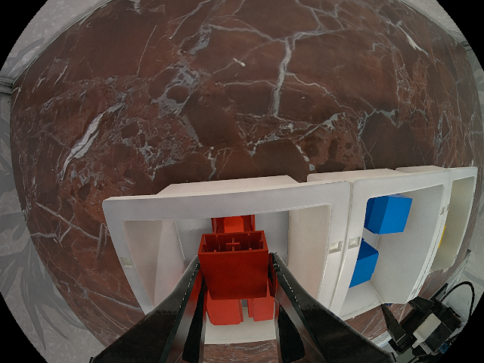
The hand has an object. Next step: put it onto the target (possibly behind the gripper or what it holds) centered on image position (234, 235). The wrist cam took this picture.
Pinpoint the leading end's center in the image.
[235, 258]

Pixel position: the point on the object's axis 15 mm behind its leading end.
[236, 278]

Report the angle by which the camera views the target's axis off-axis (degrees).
27°

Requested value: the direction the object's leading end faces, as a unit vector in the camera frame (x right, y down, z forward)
[-0.04, -0.35, 0.94]

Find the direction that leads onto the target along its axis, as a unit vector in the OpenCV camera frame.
[-0.06, -0.18, 0.98]

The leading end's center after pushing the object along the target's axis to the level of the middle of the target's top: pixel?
[234, 232]

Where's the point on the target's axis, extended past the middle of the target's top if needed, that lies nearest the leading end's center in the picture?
[235, 262]

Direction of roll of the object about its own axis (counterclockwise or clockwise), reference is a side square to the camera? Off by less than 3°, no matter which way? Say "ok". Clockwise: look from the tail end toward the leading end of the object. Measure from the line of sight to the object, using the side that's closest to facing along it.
counterclockwise

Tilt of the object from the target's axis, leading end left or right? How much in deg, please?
right, 1°

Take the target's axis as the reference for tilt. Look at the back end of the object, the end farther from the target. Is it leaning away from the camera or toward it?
Away

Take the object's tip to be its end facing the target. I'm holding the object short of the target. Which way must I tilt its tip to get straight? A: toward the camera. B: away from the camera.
B

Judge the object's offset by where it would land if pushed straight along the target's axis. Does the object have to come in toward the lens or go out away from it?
out

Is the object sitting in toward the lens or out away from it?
in

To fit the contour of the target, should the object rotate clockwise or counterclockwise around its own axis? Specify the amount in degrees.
clockwise, 1°
